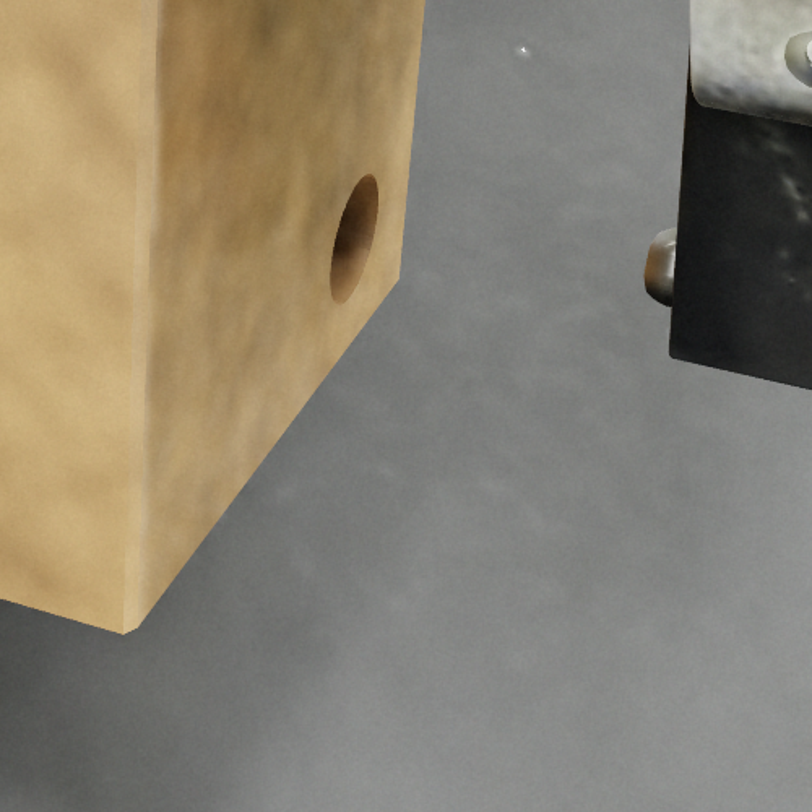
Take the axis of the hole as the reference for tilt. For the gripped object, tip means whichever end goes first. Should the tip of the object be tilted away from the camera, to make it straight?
No
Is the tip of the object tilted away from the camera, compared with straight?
Yes
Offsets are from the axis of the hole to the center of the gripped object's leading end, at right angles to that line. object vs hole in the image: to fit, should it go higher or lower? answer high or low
low
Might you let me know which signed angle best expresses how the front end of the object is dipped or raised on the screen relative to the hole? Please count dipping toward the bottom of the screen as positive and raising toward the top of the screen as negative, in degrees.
+2°
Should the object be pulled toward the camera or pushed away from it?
pushed
